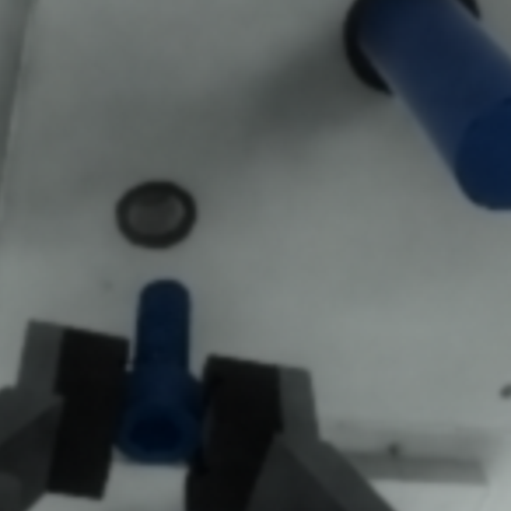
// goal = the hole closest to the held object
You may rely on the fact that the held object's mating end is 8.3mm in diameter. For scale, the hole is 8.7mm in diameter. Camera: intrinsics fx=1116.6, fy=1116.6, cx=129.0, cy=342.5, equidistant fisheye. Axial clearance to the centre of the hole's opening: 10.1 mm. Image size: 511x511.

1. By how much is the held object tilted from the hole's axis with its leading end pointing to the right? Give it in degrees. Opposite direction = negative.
10

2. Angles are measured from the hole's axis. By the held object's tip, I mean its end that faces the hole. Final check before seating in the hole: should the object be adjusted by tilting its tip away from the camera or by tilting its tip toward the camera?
It should be adjusted by tilting its tip 4° away from the camera.

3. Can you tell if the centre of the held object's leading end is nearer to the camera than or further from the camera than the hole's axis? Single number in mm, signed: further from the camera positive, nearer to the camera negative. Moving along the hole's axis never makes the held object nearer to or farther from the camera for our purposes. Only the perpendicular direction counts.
9.0

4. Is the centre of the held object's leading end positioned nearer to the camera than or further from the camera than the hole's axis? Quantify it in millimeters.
further, 9.0 mm

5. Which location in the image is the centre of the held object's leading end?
(165,299)

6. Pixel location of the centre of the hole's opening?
(156,215)

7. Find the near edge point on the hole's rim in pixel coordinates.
(151,192)

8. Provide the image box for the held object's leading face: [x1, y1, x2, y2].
[138, 279, 191, 318]

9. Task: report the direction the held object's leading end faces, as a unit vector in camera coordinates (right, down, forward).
[0.06, -0.69, 0.72]

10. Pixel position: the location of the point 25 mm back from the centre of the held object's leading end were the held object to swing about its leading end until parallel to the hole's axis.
(187,405)

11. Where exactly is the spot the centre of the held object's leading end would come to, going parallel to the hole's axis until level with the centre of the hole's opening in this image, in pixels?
(157,263)
